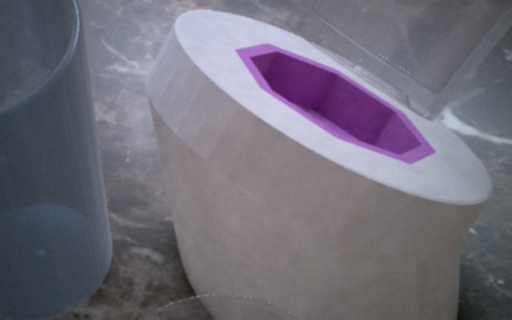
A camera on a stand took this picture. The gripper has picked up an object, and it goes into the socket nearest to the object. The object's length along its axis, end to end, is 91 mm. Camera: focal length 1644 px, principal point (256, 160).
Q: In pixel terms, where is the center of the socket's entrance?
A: (336, 101)

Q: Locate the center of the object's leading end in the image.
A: (357, 73)

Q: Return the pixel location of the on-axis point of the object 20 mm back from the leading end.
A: (388, 28)

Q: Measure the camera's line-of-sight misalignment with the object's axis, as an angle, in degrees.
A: 89

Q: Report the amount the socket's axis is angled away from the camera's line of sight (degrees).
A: 75

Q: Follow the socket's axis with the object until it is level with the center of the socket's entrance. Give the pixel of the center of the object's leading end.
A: (342, 101)

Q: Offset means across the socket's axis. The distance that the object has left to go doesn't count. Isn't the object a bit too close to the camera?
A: No

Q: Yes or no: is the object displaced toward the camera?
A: No

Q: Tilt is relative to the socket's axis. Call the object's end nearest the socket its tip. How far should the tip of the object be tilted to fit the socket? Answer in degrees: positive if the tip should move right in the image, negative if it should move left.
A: +5°

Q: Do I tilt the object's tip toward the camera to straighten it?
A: No.

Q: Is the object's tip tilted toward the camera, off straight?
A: Yes.
